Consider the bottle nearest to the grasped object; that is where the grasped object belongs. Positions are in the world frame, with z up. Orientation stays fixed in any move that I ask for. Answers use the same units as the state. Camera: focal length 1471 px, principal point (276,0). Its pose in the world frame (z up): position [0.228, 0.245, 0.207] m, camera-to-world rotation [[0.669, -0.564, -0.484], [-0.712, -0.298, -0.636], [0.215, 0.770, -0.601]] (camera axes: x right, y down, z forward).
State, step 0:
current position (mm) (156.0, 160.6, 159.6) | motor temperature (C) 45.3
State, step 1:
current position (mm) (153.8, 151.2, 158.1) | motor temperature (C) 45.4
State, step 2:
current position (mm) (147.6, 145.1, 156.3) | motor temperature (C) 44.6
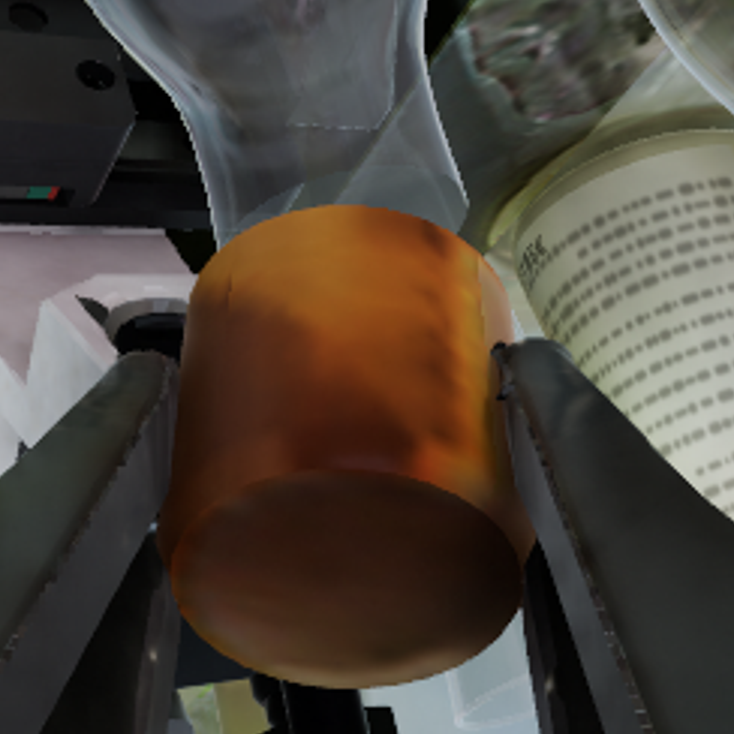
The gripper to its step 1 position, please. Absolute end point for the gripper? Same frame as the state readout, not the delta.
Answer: (153.8, 151.2, 158.1)
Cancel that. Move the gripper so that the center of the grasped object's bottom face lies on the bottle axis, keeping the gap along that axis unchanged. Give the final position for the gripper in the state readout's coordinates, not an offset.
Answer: (149.3, 143.7, 156.3)
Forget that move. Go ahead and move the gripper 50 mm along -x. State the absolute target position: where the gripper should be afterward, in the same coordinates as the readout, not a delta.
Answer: (97.6, 145.1, 156.3)
